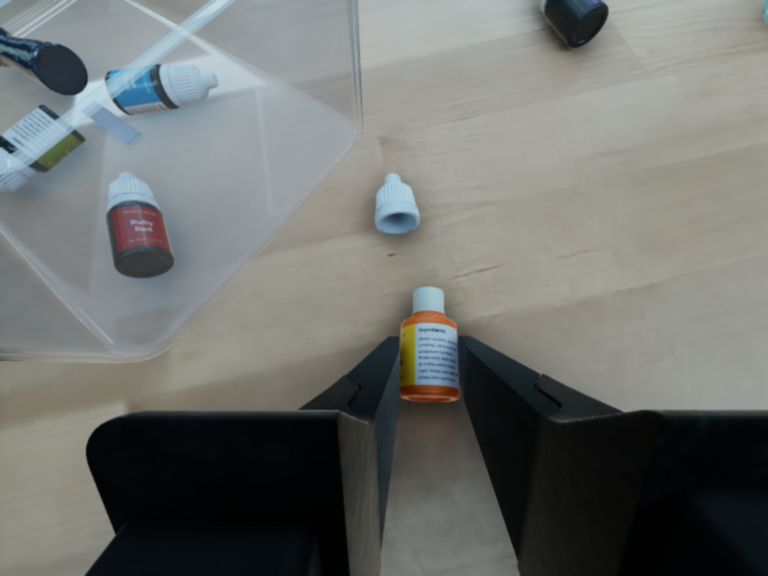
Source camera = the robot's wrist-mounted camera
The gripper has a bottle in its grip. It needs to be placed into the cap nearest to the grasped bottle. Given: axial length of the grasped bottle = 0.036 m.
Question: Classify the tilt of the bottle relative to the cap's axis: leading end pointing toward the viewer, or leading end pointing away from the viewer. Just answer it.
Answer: away

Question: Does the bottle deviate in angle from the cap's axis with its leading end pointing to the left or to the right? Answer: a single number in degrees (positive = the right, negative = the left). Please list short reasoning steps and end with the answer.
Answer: Leading end at (428, 293)
30 mm back along its center line: (428, 379)
If it were straight, that would be at (440, 379)
The difference has a component of 11.9 px to the left
At about 3.13 px/mm, that's 11.9 / 3.13 = 3.8 mm
Its rear end leans asin(3.8 / 30) = 7° that way, so its leading end points to the right
So: 7
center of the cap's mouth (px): (397, 223)
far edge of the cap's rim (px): (399, 232)
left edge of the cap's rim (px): (379, 226)
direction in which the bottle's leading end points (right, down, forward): [0.05, -0.90, 0.43]
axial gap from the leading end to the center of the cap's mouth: 28.7 mm
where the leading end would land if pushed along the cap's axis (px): (418, 223)
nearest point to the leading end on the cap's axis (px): (406, 294)
